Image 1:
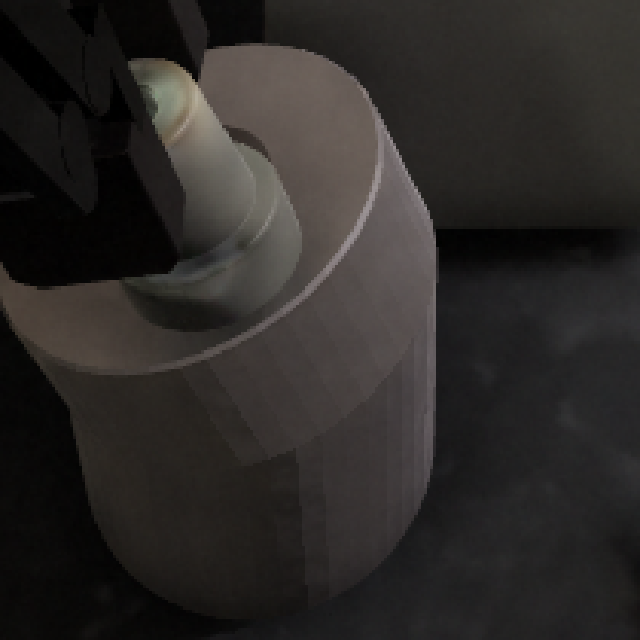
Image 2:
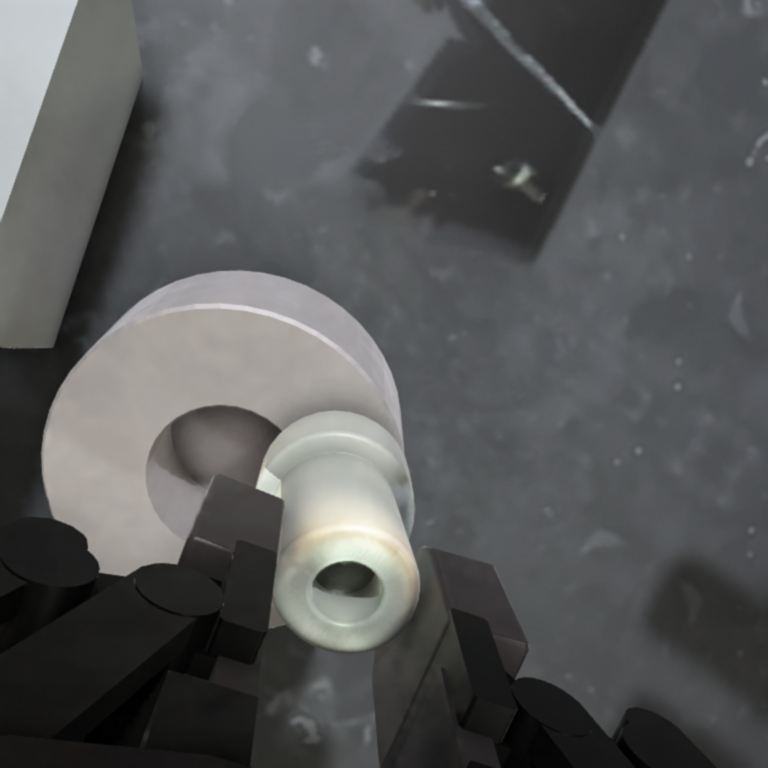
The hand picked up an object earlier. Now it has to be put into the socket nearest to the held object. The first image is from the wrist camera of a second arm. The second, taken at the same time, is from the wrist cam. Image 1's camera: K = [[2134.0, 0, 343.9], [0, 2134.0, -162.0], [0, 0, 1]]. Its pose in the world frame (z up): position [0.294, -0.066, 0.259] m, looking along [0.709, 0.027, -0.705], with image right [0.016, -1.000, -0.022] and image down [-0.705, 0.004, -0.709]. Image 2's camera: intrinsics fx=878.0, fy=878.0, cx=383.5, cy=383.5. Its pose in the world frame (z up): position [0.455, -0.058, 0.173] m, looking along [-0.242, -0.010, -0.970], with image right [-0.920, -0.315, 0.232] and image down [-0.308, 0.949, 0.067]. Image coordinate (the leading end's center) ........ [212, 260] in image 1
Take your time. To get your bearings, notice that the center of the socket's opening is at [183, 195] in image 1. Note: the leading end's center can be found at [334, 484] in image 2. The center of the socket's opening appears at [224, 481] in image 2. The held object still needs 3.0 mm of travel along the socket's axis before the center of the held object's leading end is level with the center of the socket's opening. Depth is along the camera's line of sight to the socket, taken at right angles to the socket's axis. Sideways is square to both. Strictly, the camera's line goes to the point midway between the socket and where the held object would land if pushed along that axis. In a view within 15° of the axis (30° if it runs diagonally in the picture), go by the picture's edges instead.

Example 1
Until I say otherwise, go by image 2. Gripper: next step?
Tilt the object's tail end 6° away from the camera, pivoting on its leading end. Shift the object 1.45 cm left and 0.43 cm away from the camera. Then slide it straight in.
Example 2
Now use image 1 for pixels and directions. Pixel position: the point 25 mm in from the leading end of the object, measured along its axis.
[146, 103]
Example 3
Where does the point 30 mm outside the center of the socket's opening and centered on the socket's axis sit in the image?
[76, 18]
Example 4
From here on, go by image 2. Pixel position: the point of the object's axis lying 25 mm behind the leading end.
[332, 567]
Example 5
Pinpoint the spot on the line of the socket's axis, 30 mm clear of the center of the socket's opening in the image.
[179, 609]
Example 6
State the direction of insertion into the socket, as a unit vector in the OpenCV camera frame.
[-0.02, -0.34, 0.94]
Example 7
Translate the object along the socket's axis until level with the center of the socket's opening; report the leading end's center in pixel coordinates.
[335, 474]
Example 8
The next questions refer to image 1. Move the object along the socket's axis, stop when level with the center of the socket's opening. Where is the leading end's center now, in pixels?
[223, 277]
